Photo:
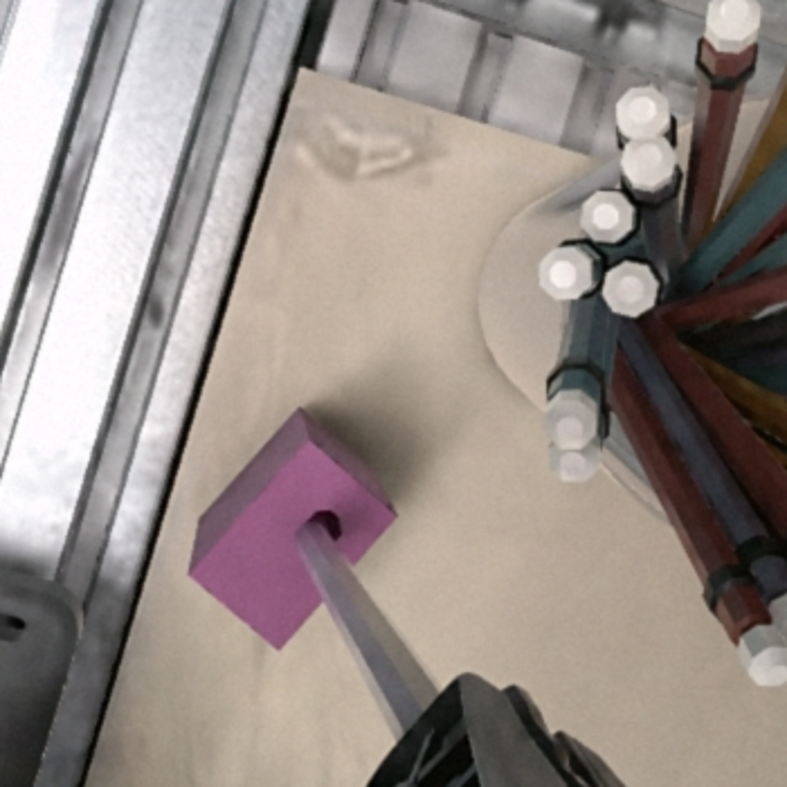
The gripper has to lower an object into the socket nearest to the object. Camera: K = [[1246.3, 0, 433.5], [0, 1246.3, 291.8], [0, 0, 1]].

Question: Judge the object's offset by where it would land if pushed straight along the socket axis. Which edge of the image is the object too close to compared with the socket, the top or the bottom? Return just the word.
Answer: bottom

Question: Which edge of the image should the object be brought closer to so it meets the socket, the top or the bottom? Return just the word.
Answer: top

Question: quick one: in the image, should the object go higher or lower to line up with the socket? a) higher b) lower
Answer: a

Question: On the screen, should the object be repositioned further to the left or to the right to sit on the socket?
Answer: It should be repositioned further to the right.

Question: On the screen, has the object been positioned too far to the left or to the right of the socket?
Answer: It has been positioned too far to the left.

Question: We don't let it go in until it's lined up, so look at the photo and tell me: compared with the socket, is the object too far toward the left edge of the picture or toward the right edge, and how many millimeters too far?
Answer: Toward the left edge, 3.1 mm

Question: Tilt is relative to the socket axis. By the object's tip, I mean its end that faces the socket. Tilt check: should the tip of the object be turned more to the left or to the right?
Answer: right

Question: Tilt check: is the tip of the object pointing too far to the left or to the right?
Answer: left

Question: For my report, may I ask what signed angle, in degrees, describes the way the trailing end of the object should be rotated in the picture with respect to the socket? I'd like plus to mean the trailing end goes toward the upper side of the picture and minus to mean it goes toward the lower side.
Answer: -5°

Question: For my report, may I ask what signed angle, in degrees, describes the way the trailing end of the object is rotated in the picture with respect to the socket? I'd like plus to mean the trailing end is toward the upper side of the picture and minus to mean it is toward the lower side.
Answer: +5°

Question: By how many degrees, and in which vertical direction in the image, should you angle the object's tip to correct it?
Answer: 5° up
